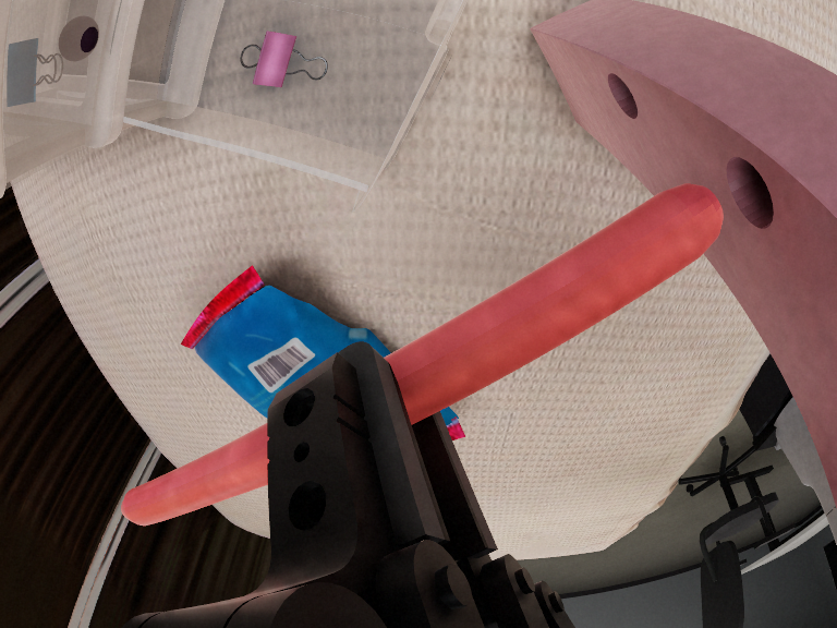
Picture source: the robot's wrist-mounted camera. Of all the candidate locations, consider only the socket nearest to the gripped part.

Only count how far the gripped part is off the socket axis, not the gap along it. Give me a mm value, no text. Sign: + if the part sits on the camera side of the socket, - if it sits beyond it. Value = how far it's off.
-2.5

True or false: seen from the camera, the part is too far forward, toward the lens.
False

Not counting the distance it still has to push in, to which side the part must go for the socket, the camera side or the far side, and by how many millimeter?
To the camera side, 2.5 mm.

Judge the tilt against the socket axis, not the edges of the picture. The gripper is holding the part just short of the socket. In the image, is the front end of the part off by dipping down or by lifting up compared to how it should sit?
up

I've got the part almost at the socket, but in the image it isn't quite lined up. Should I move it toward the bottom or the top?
bottom

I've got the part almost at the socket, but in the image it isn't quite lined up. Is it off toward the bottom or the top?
top

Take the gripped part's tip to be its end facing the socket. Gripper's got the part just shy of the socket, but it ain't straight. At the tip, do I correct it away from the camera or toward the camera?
Toward

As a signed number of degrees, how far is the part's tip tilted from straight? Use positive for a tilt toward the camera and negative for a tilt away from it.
-11°

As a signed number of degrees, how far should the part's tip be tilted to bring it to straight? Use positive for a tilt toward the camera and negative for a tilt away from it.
+11°
